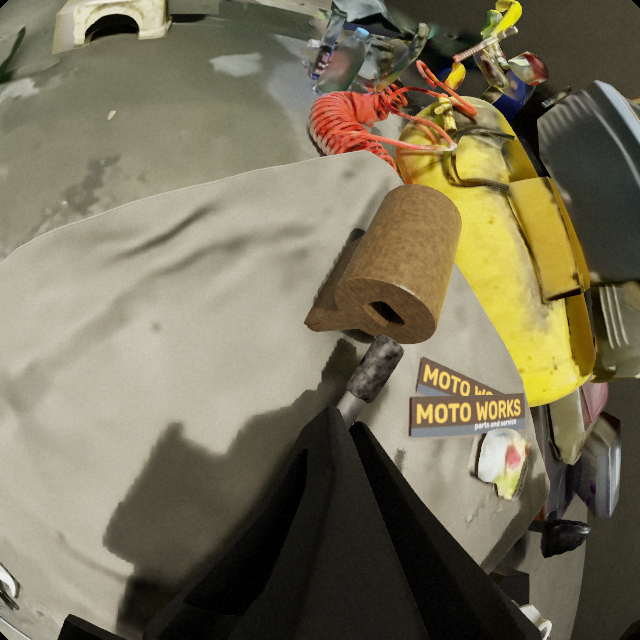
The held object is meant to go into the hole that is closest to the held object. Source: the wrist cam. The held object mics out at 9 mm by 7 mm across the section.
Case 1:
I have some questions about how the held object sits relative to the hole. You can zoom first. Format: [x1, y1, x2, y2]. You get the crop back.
[310, 250, 480, 420]
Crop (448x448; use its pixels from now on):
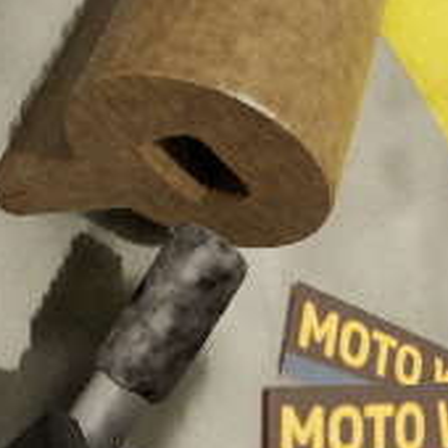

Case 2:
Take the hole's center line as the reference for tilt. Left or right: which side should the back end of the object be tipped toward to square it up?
Right

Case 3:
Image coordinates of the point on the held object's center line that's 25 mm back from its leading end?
(98, 424)

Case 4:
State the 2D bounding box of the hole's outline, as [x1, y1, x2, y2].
[138, 135, 249, 203]

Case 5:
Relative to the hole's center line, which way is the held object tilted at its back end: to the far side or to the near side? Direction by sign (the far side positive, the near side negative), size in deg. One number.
20

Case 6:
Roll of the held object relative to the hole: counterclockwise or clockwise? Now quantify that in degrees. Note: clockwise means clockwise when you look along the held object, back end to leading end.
Clockwise, 2°

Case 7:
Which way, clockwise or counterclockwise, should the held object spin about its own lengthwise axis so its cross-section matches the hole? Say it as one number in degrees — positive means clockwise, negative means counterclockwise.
-2

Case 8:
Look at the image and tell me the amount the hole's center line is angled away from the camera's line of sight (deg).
60°

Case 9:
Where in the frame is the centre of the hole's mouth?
(193, 171)

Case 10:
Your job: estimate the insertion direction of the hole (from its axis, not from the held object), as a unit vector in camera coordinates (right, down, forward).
[0.43, -0.80, 0.41]

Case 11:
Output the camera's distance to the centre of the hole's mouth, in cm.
9.4 cm

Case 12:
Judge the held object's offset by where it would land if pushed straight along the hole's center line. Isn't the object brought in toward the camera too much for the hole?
No

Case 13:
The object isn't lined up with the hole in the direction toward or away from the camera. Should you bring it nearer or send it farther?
Nearer

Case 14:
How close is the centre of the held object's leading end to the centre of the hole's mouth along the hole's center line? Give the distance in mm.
5.7 mm

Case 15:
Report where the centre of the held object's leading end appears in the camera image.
(219, 239)

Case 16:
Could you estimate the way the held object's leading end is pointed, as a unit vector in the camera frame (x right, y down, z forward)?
[0.55, -0.84, 0.05]

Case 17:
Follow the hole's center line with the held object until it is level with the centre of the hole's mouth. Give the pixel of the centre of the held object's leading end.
(234, 198)
